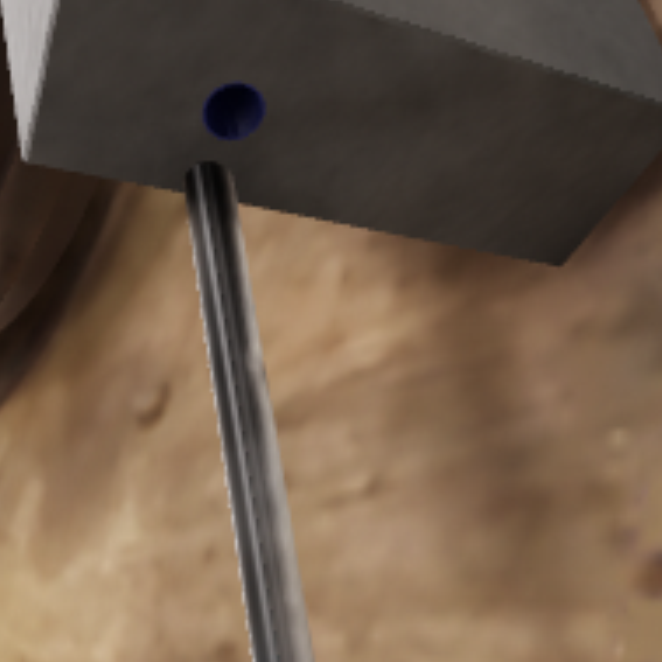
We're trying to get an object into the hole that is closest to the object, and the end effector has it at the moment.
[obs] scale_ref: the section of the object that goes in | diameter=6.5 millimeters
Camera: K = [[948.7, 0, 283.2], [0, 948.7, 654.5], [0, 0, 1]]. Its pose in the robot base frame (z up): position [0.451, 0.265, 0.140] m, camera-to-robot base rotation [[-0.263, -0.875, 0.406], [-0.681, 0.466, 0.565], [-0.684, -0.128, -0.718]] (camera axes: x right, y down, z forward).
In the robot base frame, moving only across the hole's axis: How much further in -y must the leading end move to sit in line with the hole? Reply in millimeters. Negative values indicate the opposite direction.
6
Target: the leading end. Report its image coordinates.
(207,177)
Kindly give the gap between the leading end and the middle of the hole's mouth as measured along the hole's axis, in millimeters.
5 mm
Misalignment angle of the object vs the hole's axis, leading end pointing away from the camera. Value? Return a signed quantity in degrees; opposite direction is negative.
-1
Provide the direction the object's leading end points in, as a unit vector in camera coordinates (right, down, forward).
[-0.15, -0.93, 0.33]
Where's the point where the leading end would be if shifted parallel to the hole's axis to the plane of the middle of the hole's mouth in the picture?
(200,147)
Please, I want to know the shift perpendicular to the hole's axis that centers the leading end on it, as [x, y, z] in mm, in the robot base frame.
[-0.6, -6.4, -0.1]
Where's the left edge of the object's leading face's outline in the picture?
(182,182)
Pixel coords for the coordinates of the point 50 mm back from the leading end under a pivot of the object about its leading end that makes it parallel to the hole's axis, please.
(283,509)
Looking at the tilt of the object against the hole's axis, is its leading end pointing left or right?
Right
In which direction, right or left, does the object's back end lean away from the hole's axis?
Left
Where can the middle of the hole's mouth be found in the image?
(233,112)
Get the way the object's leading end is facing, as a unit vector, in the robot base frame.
[0.99, -0.15, -0.02]
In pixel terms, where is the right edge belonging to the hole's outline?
(262,104)
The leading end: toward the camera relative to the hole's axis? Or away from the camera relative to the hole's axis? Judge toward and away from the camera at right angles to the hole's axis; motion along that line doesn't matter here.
Away
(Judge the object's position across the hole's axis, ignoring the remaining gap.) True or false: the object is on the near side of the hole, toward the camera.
False
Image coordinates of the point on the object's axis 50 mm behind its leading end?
(260,517)
